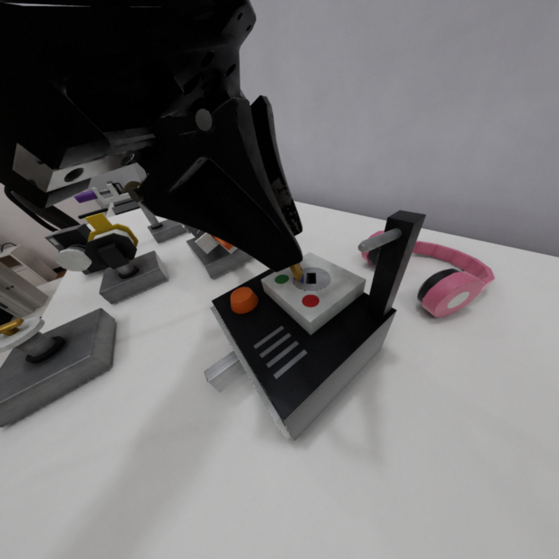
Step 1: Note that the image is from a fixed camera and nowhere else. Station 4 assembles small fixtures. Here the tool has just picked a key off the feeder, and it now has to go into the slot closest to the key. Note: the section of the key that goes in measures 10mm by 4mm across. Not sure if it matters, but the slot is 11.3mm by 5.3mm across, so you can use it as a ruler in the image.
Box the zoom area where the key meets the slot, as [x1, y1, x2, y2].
[250, 220, 350, 320]
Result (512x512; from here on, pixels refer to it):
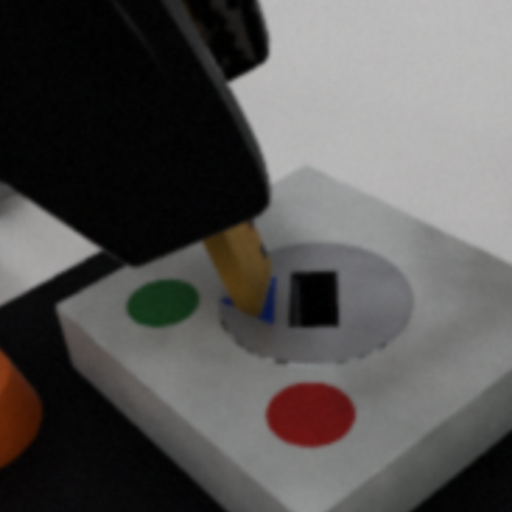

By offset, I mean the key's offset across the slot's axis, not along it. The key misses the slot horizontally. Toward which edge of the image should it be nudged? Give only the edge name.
right

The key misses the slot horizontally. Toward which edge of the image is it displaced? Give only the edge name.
left

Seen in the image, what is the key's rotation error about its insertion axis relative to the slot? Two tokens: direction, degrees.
clockwise 9

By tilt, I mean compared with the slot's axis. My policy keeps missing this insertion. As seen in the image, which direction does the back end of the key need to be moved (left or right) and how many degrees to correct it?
Right, 16 degrees

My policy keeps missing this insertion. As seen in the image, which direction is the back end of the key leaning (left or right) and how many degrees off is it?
Left, 16 degrees

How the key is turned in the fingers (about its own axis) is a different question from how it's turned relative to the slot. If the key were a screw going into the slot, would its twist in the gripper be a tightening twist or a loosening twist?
It would be a tightening twist of 9 degrees.
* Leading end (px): (260, 298)
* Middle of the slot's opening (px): (313, 298)
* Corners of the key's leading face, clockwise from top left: (257, 280), (274, 277), (264, 318), (246, 320)
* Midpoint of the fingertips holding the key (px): (205, 133)
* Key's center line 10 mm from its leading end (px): (237, 251)
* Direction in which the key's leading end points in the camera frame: [0.41, 0.71, 0.57]
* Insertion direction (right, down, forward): [0.15, 0.76, 0.63]
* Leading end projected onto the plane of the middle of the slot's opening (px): (261, 304)
